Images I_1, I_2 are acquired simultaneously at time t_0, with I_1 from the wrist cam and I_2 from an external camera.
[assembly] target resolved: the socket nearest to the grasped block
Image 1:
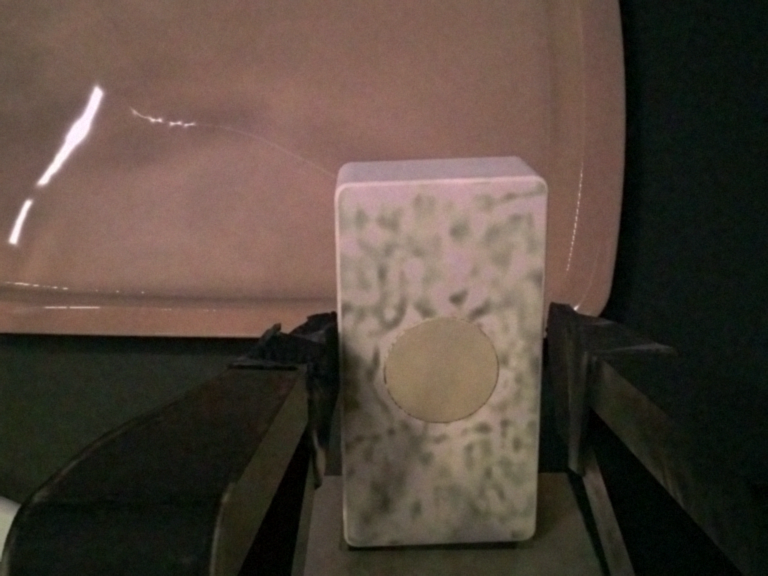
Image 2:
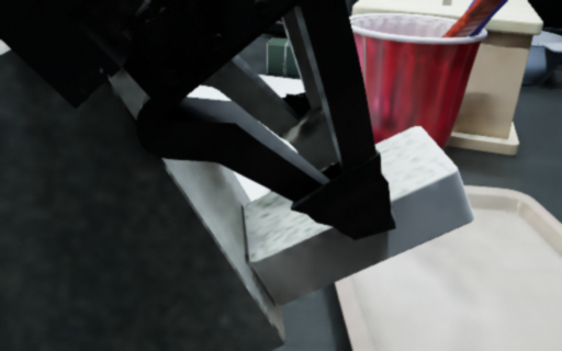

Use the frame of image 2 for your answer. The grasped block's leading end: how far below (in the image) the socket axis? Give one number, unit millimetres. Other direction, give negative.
1

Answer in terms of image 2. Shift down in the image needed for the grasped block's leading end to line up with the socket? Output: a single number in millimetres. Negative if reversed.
-1

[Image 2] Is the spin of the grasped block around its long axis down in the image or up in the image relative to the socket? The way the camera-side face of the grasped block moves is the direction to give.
Down

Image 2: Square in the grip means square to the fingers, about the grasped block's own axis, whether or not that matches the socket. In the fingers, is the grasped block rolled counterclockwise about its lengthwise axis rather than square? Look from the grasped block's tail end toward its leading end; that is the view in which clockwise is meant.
Yes

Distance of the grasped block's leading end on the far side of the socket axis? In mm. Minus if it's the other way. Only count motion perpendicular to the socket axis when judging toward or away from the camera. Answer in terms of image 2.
0

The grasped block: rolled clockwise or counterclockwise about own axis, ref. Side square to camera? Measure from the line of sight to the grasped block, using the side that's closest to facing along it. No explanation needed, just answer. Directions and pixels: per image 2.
Counterclockwise

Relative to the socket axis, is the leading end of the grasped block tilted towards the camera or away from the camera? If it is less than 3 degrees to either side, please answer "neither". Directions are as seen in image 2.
neither
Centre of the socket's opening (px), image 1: [433, 516]
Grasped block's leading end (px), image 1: [435, 514]
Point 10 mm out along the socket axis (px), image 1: [433, 473]
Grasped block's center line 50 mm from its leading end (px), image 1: [433, 279]
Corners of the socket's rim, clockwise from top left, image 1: [344, 488], [518, 485], [534, 548], [338, 551]
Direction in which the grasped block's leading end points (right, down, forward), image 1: [0.03, 0.95, 0.31]
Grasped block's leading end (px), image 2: [258, 253]
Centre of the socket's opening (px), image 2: [257, 252]
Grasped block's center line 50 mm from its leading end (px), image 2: [389, 193]
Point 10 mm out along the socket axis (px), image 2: [282, 240]
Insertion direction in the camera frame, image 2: [-0.89, 0.44, 0.12]
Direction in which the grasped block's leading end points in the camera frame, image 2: [-0.90, 0.43, 0.11]
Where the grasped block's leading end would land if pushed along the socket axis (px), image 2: [258, 254]
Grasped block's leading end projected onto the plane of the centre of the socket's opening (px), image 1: [435, 515]
